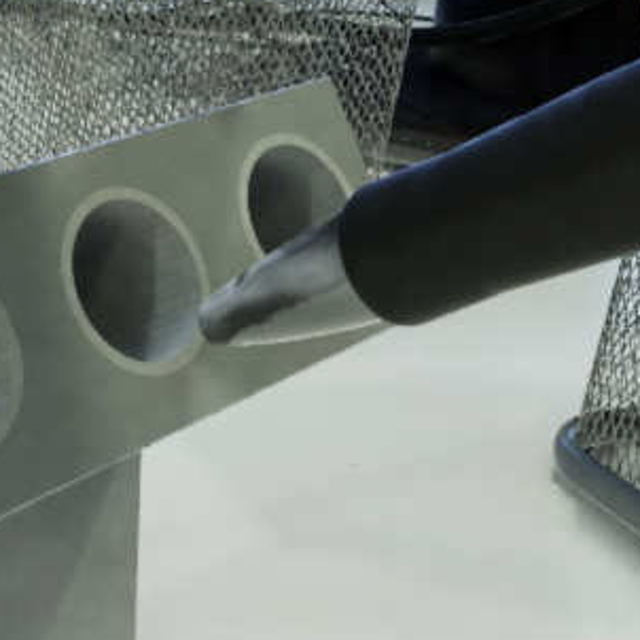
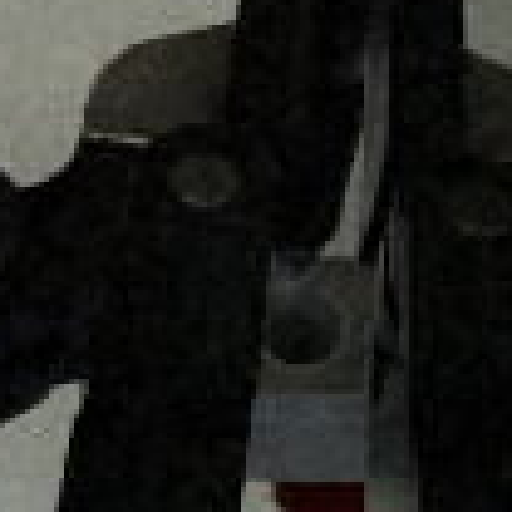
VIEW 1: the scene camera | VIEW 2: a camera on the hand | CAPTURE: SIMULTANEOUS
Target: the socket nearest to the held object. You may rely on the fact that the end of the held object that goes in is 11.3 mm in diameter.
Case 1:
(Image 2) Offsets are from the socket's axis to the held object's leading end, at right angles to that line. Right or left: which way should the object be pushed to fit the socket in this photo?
It should be pushed to the right.
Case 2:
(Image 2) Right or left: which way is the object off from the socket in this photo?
It's off to the left.
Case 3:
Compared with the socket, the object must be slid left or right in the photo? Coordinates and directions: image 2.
Right
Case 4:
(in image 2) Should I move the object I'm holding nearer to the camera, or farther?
I should move it nearer.
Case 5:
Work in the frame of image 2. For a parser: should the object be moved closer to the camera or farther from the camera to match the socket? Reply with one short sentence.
It should be moved closer to the camera.
